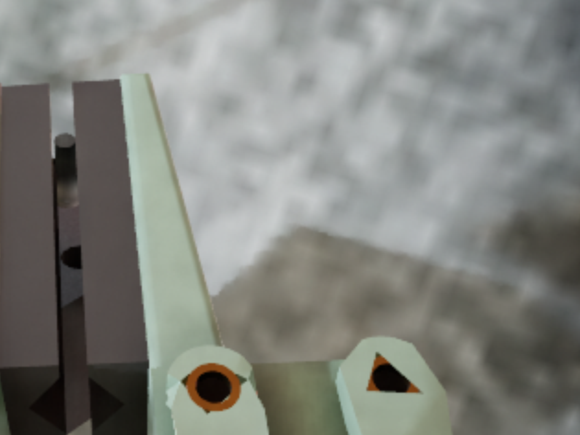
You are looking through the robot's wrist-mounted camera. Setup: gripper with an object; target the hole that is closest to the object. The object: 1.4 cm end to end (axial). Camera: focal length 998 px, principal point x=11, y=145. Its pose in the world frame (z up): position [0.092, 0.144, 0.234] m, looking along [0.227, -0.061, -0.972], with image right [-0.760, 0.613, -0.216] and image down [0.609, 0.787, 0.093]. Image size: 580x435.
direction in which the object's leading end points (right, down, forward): [0.08, 0.74, 0.67]

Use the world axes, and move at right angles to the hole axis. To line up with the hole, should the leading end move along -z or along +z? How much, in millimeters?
1.8 mm +z

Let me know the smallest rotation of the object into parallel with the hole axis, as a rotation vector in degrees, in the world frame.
[10, -7, 2]

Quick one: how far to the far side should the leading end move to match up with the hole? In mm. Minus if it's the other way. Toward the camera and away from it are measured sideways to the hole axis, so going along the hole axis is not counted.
-2.3

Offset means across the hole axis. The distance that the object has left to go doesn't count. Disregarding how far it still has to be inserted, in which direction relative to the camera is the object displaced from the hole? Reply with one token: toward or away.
away

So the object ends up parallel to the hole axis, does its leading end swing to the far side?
no
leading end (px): x=67, y=198
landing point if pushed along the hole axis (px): x=70, y=249

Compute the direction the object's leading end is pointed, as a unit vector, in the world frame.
[0.55, 0.59, -0.59]
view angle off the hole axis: 54.2 degrees
